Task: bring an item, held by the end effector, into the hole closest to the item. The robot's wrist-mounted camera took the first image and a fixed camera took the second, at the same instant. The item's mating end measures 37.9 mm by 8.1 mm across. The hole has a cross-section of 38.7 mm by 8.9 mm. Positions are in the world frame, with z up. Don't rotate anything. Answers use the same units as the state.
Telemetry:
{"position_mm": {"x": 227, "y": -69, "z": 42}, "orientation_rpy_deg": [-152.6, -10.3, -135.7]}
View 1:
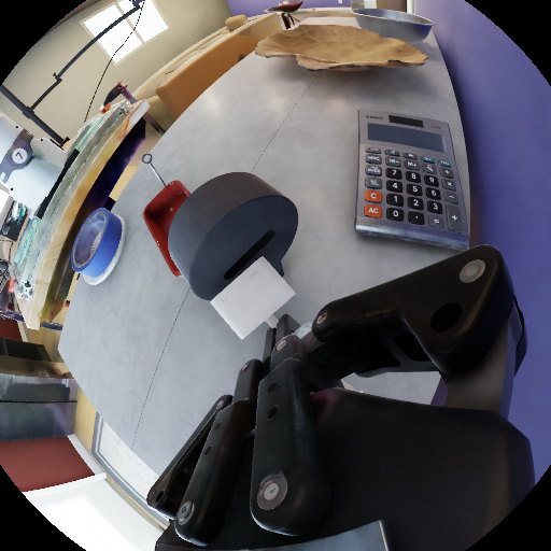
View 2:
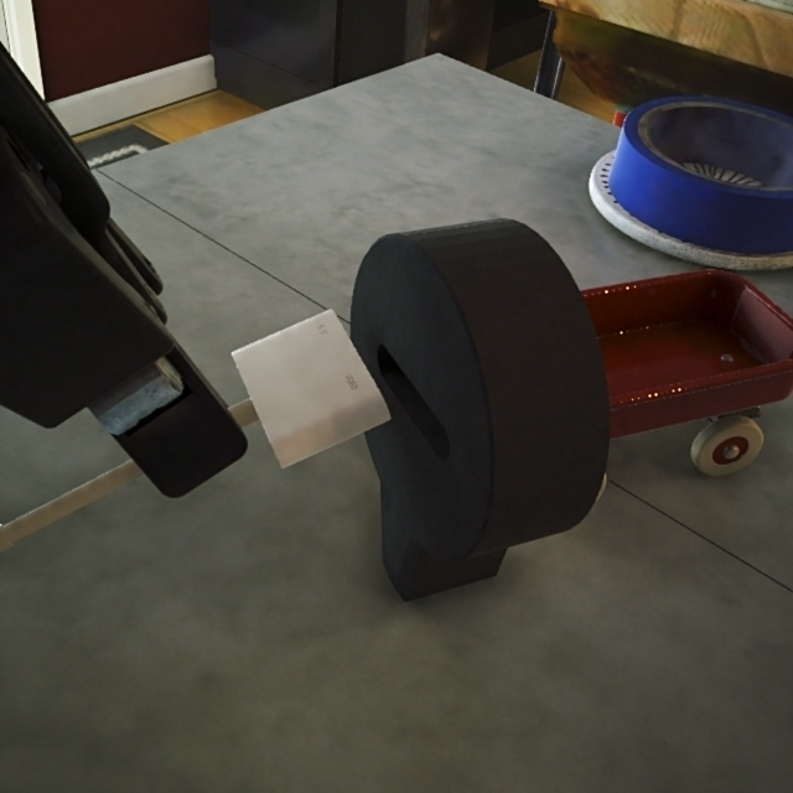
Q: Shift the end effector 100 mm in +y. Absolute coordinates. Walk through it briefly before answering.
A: Now at {"x": 227, "y": -69, "z": 42}
Move by {"x": 0, "y": 100, "z": 0}
x: 227 + 0 = 227
y: -69 + 100 = 31
z: 42 + 0 = 42
Answer: {"x": 227, "y": 31, "z": 42}
